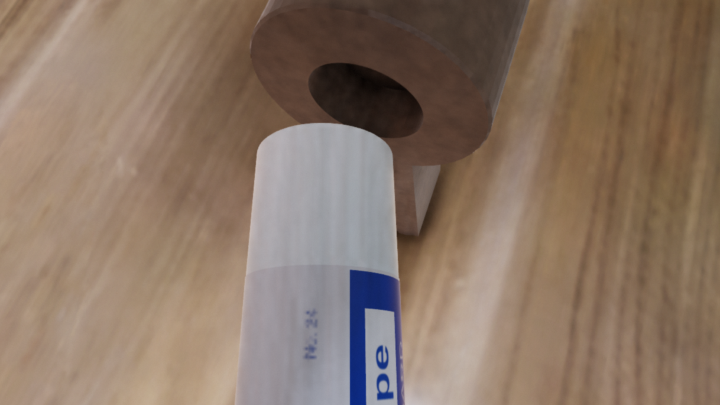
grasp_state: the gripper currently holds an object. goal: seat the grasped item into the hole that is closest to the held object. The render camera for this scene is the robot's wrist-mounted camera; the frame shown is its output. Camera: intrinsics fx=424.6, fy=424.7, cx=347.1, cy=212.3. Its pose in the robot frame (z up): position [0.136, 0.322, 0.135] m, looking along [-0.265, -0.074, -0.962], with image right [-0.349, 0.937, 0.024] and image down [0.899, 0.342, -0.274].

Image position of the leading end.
[325, 157]
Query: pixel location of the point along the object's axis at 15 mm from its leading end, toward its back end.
[323, 266]
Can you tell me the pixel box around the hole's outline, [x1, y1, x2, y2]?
[308, 62, 423, 137]
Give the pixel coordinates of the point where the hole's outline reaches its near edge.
[379, 72]
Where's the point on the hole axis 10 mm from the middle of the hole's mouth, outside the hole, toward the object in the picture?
[343, 155]
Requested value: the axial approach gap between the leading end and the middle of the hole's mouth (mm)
15.6
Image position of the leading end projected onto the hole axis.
[331, 186]
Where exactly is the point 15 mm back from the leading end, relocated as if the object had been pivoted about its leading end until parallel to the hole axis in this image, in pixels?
[282, 260]
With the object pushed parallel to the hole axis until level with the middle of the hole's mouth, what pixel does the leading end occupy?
[364, 64]
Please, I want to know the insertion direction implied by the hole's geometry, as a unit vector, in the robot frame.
[-1.00, 0.00, 0.00]
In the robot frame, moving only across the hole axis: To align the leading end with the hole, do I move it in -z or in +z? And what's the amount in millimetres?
10.8 mm -z
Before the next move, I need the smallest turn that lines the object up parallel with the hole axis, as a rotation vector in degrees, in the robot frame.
[0, 4, -20]
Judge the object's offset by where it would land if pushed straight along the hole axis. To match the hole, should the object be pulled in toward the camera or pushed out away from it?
Pushed out
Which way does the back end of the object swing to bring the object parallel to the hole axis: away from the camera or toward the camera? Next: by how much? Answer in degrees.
7° away
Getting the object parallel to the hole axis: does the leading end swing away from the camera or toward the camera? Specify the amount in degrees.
7° toward
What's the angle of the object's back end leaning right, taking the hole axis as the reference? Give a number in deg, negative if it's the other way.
19
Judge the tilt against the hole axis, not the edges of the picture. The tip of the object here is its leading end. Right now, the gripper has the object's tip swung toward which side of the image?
Left
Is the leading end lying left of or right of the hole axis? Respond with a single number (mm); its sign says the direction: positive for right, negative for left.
-2.4
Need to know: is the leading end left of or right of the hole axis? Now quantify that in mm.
2.4 mm left
